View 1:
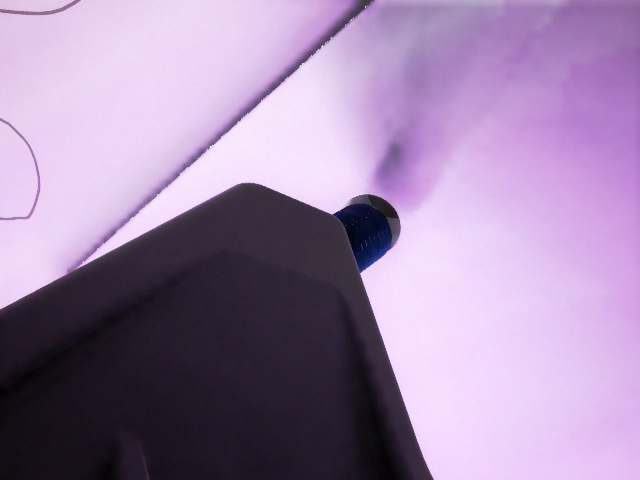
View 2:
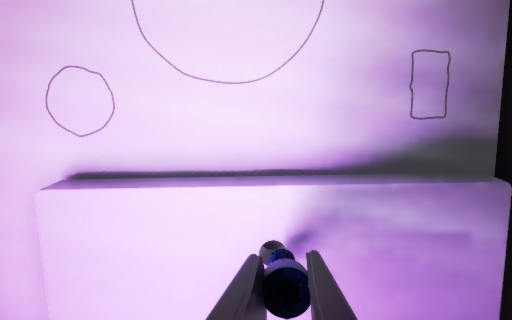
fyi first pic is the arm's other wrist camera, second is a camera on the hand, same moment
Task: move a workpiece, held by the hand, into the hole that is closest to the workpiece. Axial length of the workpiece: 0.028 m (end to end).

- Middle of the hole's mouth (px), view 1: (369, 225)
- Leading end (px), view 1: (363, 232)
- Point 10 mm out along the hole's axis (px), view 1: (346, 254)
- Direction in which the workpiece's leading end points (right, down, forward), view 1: [0.46, -0.27, 0.85]
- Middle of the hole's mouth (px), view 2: (273, 253)
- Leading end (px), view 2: (282, 261)
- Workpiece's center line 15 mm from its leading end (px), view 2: (284, 276)
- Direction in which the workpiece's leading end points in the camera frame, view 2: [0.02, -0.01, 1.00]
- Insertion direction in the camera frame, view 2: [0.01, -0.18, 0.98]
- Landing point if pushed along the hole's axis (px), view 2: (280, 251)
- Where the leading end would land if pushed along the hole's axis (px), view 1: (378, 212)

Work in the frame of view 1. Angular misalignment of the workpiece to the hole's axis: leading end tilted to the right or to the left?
Right

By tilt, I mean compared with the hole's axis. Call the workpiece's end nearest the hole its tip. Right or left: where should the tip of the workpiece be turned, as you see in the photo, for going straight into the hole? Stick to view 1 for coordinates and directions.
left

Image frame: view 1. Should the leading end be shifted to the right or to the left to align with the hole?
Left

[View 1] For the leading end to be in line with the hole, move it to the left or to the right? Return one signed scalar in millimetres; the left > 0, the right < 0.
1.4

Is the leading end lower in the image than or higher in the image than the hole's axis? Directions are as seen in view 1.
Higher

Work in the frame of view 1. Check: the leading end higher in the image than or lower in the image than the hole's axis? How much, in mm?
Higher, 2.1 mm
